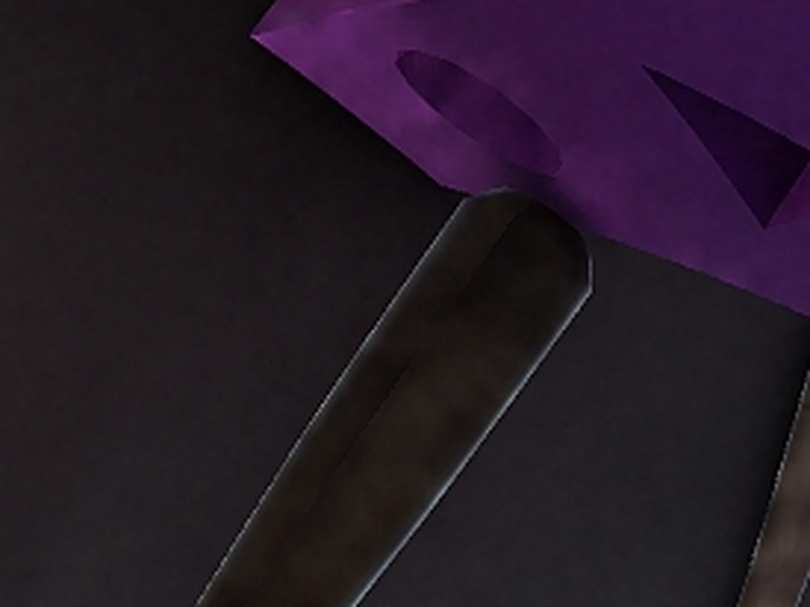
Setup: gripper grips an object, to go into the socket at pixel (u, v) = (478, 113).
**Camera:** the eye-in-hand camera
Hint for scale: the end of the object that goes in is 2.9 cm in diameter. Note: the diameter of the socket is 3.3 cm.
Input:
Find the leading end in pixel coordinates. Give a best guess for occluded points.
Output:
(545, 219)
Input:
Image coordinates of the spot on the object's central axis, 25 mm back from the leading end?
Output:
(468, 327)
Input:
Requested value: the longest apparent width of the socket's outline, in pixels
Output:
203
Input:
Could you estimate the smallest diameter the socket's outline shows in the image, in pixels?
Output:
54
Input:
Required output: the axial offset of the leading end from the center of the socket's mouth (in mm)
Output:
4
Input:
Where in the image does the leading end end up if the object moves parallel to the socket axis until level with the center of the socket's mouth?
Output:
(556, 204)
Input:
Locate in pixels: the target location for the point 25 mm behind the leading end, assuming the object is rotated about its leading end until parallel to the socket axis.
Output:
(467, 326)
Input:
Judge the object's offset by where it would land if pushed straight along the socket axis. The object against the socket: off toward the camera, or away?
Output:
away
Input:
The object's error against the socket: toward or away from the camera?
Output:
Away
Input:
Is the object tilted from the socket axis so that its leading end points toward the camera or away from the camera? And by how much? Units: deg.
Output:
0 deg
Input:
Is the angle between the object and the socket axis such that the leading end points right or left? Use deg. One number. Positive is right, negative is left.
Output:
-1
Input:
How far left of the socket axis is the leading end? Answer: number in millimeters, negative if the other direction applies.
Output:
-20
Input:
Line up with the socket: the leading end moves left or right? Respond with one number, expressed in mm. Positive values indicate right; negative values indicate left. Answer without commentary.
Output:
-20
